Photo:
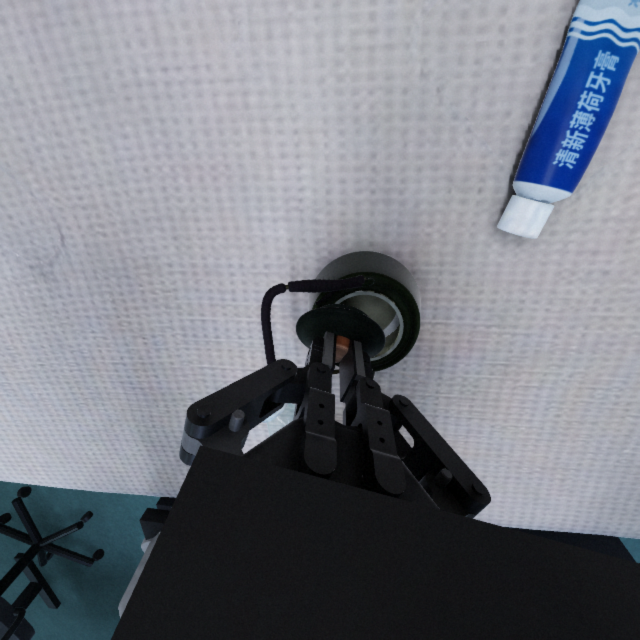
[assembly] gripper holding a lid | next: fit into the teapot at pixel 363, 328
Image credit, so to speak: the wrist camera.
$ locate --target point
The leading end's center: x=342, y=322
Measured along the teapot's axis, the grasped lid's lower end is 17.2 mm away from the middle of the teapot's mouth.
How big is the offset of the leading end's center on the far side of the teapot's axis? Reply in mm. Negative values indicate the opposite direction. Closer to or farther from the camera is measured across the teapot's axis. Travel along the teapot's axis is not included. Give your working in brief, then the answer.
Leading end at x=342, y=322, teapot at x=363, y=328
Gap along the axis ≈ 17.2 mm
Pushed straight in, it lands at x=343, y=313
Its miss has a component of 14.0 px toward the camera
Scale that way ≈ 1.21 px/mm
Offset = 14.0 / 1.21 = 11.6 mm
Answer: -11.6
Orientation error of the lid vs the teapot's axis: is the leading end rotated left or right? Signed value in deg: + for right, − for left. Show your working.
Leading end at x=342, y=322
20 mm back along its center line: x=337, y=346
If it were straight, that would be at x=340, y=335
The difference has a component of 2.9 px left
At about 1.53 px/mm, that's 2.9 / 1.53 = 1.9 mm
Its tail end leans asin(1.9 / 20) = 5° that way, so its leading end points right
Answer: 5
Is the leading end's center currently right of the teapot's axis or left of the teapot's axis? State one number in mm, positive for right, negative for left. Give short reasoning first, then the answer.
Leading end at x=342, y=322, teapot at x=363, y=328
Gap along the axis ≈ 17.2 mm
Pushed straight in, it lands at x=343, y=313
Its miss has a component of 20.8 px left
Scale that way ≈ 1.33 px/mm
Offset = 20.8 / 1.33 = 15.6 mm
Answer: -15.6
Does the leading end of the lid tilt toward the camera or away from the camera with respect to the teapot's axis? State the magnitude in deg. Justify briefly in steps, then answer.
Leading end at x=342, y=322
20 mm back along its center line: x=337, y=346
If it were straight, that would be at x=340, y=335
The difference has a component of 13.5 px away from the camera
At about 1.35 px/mm, that's 13.5 / 1.35 = 10.0 mm
Its tail end leans asin(10.0 / 20) = 30° that way, so its leading end points toward the camera
Answer: Toward, 30°
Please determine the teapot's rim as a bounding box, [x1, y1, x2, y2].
[328, 294, 400, 359]
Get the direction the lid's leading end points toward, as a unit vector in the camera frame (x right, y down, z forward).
[0.20, -0.80, 0.57]
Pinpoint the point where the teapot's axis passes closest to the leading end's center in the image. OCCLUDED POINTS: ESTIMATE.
x=363, y=338
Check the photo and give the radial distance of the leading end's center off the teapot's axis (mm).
19.5 mm
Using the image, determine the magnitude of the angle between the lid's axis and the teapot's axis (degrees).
30°
